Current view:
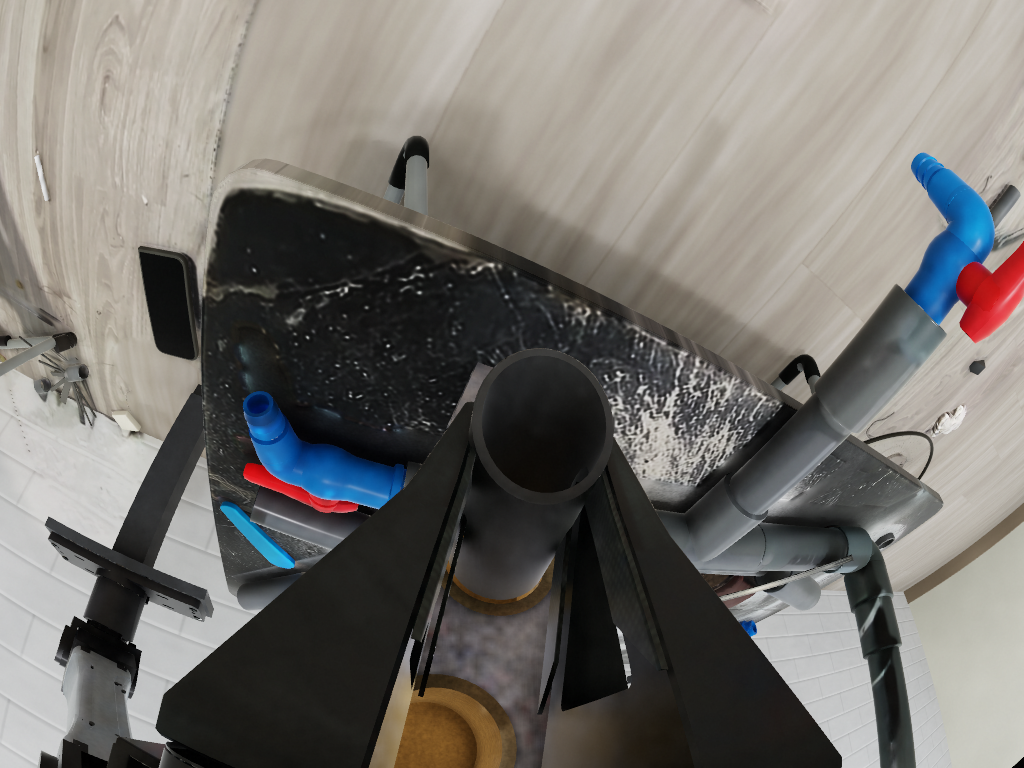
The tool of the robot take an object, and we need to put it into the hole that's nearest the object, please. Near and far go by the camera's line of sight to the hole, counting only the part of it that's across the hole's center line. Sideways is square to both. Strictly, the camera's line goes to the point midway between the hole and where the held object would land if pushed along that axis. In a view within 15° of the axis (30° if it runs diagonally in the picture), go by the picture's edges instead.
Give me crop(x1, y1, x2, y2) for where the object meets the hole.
crop(300, 310, 670, 680)
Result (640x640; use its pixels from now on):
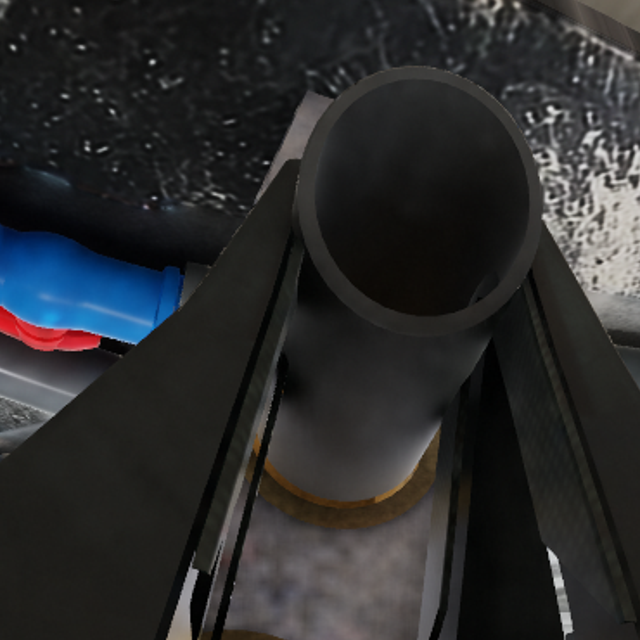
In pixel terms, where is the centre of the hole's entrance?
(337, 423)
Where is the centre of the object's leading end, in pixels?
(341, 423)
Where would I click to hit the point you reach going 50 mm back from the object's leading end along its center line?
(418, 213)
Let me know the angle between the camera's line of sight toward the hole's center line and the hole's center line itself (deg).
28 deg
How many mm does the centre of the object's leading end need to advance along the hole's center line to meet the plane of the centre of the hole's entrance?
4 mm
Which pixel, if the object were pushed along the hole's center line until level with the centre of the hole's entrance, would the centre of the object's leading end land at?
(336, 433)
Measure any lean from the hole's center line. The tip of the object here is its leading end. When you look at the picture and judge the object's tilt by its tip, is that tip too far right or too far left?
The tip is too far right.
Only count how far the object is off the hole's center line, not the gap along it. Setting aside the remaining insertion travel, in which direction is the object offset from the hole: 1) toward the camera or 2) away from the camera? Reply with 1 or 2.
1
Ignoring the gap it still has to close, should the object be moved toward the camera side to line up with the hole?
No
